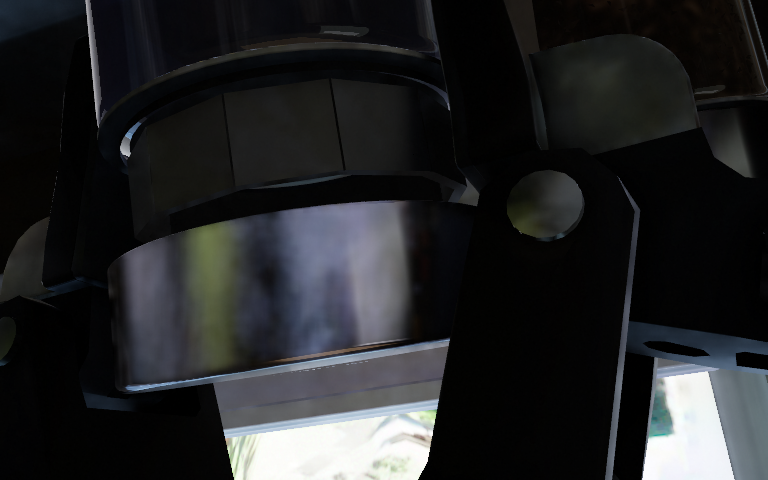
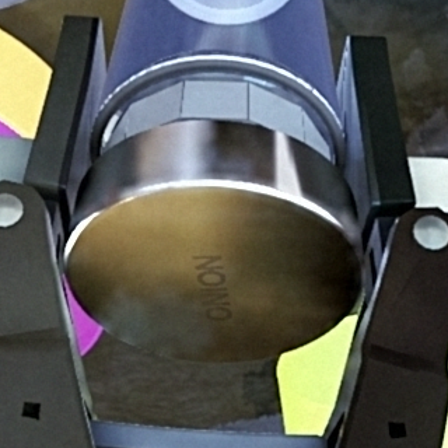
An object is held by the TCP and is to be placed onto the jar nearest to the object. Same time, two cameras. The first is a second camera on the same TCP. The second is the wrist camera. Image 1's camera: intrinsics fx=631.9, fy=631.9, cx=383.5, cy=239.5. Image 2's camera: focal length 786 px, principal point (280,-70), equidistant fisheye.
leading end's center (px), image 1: (311,254)
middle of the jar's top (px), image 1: (307,221)
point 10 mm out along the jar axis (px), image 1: (319,306)
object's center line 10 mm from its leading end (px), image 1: (322,341)
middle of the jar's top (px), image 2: (215,206)
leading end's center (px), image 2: (215,224)
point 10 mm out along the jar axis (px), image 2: (213,253)
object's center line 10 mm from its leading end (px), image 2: (214,274)
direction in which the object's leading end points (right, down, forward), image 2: [-0.03, -0.45, 0.89]
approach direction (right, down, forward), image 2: [-0.03, -0.43, 0.90]
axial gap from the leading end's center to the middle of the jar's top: 3.9 mm
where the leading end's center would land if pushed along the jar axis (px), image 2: (216,206)
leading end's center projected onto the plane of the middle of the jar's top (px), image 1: (306,222)
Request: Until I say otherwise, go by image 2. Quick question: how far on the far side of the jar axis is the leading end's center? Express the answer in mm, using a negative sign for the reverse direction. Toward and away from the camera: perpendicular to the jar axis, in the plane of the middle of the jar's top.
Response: 0.0
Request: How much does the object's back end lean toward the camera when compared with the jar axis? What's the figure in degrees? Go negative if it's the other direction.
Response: -1
